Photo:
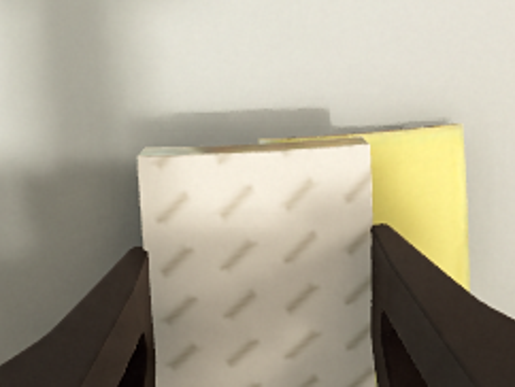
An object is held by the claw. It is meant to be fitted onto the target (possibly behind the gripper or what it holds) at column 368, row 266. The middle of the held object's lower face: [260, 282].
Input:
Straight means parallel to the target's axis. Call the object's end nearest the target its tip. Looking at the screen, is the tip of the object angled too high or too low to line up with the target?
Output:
Too high

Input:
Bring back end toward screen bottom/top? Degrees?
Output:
Toward screen top, 7°

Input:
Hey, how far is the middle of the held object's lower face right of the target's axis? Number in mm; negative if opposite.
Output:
-19.4

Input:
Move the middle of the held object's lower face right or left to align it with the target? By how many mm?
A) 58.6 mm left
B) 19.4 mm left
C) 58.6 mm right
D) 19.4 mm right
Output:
D
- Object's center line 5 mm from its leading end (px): [261, 293]
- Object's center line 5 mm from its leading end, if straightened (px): [260, 290]
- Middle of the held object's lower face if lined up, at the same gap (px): [375, 276]
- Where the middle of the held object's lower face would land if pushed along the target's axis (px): [260, 272]
